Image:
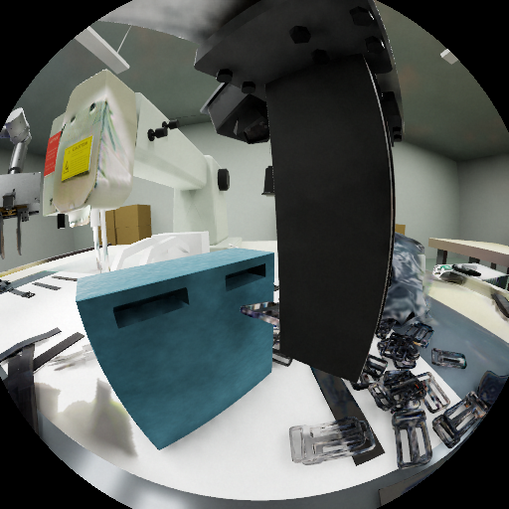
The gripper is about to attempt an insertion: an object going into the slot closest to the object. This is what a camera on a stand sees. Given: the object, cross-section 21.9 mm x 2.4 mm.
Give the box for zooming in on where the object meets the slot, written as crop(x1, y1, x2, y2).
crop(200, 250, 330, 380)
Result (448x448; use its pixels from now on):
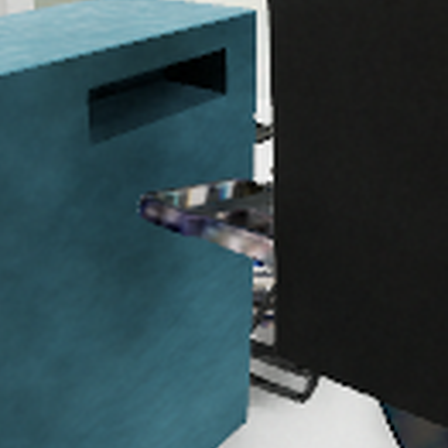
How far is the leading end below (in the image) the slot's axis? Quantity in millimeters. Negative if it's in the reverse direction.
12
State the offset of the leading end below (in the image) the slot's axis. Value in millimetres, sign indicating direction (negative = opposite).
12
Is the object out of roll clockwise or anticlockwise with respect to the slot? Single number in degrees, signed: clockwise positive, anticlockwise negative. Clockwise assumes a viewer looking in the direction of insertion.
14
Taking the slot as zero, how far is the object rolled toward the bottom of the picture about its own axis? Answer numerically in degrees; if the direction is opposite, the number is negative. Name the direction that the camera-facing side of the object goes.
-14
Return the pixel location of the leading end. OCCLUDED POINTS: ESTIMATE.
[189, 192]
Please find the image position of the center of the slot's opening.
[165, 92]
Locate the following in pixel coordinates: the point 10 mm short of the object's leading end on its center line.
[253, 214]
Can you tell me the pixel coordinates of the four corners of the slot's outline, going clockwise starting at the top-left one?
[86, 89], [226, 47], [227, 94], [90, 146]
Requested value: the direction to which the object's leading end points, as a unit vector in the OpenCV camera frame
[-0.76, -0.11, 0.64]
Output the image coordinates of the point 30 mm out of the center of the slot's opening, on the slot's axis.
[376, 141]
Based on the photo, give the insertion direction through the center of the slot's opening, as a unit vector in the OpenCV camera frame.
[-0.76, -0.11, 0.64]
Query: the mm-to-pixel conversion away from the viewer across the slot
5.0
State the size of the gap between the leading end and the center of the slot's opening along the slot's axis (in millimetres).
6 mm
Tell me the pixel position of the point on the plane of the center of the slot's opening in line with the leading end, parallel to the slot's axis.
[154, 180]
